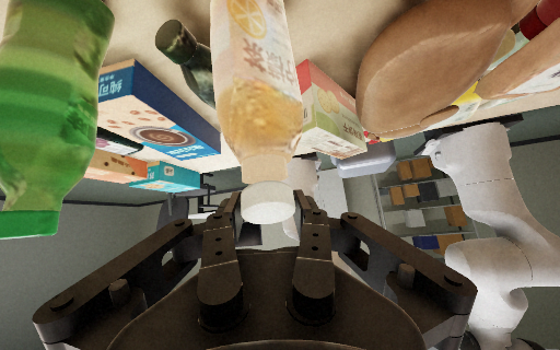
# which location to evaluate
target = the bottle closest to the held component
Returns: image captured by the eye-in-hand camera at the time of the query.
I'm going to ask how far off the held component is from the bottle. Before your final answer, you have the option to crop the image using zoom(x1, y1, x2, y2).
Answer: zoom(210, 150, 320, 260)
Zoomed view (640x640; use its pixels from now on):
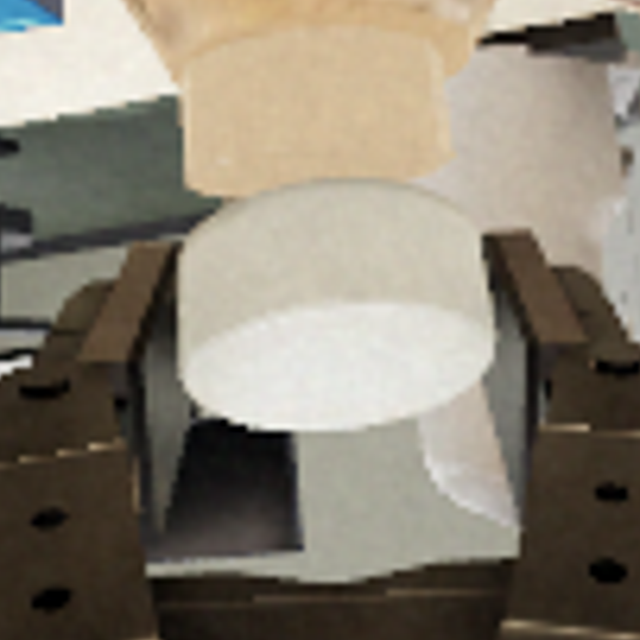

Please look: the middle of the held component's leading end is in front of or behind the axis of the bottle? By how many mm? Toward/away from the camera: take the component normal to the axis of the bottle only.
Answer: Can't tell exactly from this view: somewhere between 3 mm behind and 19 mm behind. A closer look or another angle would help.

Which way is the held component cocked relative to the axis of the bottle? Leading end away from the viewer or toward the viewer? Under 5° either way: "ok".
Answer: Away

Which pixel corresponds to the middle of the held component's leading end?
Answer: (330, 254)

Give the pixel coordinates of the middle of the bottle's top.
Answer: (321, 173)

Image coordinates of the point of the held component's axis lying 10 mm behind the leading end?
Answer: (336, 324)

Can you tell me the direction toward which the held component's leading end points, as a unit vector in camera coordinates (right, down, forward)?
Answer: [-0.12, -0.83, 0.55]

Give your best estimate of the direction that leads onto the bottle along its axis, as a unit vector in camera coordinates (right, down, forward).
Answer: [-0.10, -0.97, 0.23]

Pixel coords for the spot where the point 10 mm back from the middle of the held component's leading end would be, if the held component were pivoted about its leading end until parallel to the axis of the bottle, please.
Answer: (336, 331)

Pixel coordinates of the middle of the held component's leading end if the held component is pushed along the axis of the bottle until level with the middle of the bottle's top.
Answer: (324, 187)
